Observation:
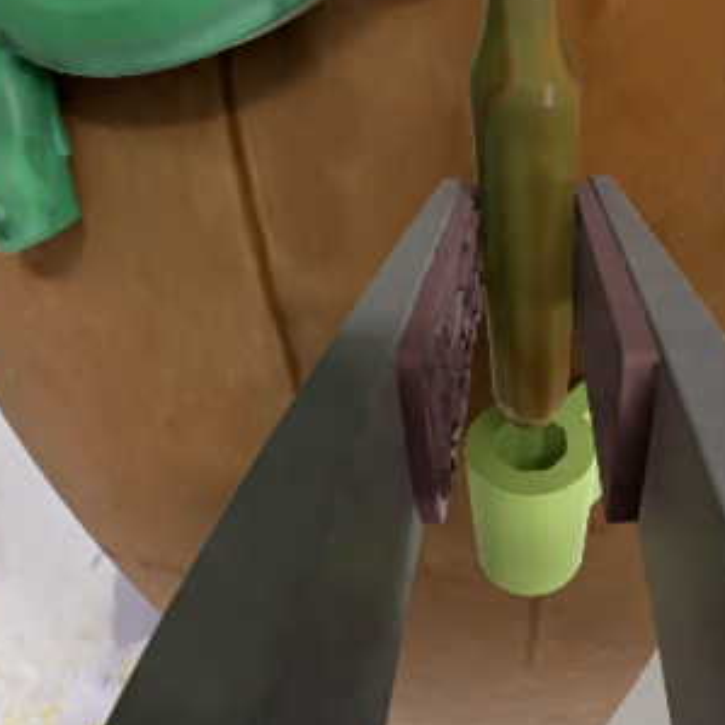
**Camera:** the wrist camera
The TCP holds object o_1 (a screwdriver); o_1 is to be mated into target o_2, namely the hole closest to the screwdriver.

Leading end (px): [530, 415]
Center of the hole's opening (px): [530, 442]
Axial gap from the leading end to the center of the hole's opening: 11 mm
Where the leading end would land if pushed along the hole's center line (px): [530, 448]
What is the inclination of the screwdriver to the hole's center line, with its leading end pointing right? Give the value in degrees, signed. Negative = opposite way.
1
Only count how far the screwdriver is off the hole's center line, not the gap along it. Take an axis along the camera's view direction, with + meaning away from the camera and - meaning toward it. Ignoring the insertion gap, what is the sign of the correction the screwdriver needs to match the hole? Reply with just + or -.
+
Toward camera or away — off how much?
2 mm toward the camera.
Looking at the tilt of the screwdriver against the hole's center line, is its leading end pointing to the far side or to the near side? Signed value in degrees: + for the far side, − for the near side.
1
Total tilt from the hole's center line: 1°
